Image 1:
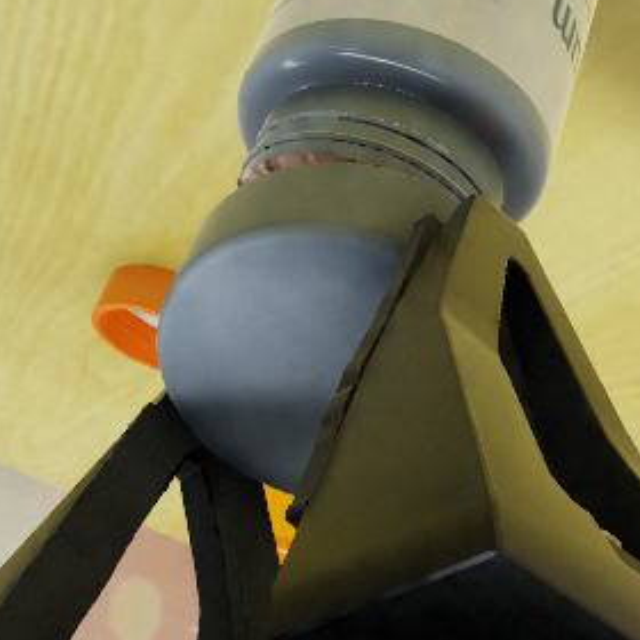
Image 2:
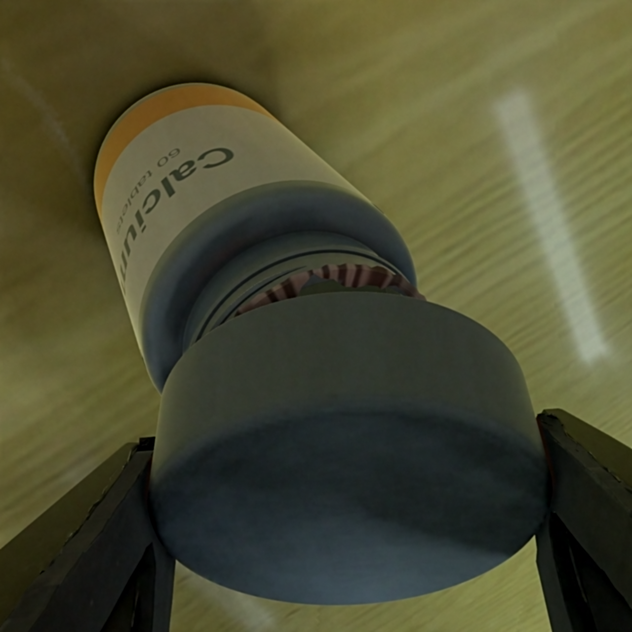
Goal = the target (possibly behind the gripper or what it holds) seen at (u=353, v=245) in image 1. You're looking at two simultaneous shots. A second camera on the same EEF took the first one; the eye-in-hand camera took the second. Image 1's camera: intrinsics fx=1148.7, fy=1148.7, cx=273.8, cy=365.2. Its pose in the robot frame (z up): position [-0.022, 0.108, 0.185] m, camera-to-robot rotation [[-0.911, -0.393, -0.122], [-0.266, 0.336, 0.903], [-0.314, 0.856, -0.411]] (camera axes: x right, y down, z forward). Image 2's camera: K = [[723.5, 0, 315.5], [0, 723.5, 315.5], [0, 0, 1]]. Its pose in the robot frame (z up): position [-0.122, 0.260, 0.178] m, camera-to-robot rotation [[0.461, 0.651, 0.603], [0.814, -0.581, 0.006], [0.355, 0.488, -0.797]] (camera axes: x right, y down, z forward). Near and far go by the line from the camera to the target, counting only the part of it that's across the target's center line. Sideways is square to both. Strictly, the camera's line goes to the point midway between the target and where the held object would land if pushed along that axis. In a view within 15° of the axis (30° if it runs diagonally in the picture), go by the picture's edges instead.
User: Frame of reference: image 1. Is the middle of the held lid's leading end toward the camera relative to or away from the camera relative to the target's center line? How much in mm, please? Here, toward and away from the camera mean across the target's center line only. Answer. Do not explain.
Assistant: 0 mm
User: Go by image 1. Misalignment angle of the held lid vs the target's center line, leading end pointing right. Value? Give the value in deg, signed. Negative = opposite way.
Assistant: -1
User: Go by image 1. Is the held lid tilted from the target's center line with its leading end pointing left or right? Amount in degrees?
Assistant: 1° left
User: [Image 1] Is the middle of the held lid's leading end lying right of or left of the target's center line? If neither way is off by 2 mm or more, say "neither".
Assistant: right
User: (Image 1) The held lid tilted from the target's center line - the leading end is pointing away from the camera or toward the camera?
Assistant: away
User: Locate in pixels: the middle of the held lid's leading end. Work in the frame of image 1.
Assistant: (349, 312)
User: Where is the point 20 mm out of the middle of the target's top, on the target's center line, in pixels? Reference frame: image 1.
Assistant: (313, 357)
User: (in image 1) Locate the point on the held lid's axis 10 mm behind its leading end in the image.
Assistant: (337, 354)
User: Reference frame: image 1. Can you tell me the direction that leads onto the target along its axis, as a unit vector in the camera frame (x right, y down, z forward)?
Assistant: [0.31, -0.86, 0.41]
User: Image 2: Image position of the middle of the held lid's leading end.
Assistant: (343, 420)
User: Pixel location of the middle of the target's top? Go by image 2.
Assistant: (327, 383)
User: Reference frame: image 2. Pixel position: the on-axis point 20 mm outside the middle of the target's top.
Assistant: (382, 468)
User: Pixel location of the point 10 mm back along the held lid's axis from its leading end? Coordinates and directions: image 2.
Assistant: (347, 482)
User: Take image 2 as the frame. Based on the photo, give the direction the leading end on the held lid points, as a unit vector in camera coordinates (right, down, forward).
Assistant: [-0.02, -0.71, 0.70]
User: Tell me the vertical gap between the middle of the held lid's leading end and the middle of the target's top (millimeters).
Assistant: 11
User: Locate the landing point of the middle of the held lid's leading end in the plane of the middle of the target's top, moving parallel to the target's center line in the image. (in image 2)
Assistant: (315, 376)
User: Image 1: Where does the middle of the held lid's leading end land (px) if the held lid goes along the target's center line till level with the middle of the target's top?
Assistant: (371, 250)
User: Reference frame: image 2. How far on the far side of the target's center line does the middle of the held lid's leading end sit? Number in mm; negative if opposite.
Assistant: -3
